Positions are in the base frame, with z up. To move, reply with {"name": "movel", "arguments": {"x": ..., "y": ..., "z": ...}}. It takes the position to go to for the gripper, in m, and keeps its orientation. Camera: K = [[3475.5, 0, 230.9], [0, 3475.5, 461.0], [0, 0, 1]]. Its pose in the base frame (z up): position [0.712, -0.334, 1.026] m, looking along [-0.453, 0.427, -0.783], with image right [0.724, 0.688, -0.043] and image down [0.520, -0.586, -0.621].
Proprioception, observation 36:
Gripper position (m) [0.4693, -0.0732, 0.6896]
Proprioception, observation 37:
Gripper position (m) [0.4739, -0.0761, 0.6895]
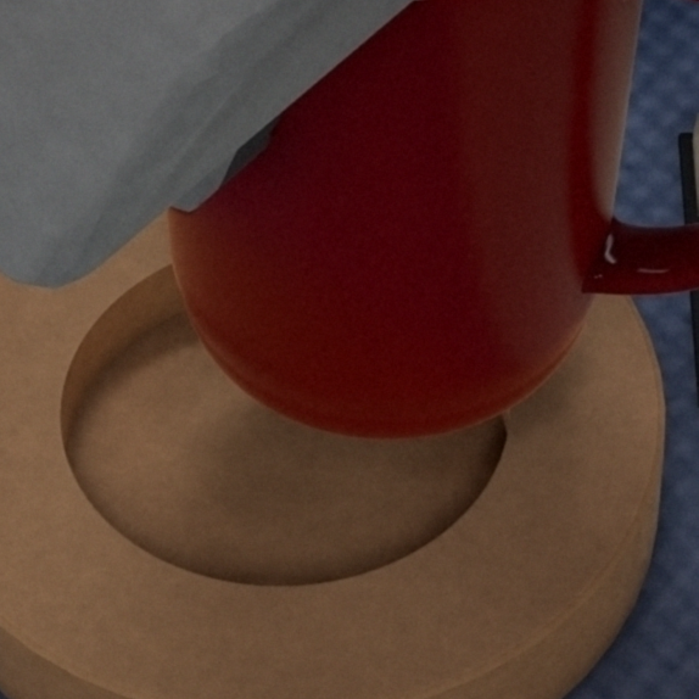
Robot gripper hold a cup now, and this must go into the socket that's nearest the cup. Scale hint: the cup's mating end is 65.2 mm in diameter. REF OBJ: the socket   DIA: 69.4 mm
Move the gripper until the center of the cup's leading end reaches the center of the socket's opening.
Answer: {"name": "movel", "arguments": {"x": 0.4683, "y": -0.0936, "z": 0.6723}}

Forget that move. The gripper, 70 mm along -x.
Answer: {"name": "movel", "arguments": {"x": 0.4039, "y": -0.0761, "z": 0.6895}}

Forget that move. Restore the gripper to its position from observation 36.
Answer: {"name": "movel", "arguments": {"x": 0.4693, "y": -0.0732, "z": 0.6896}}
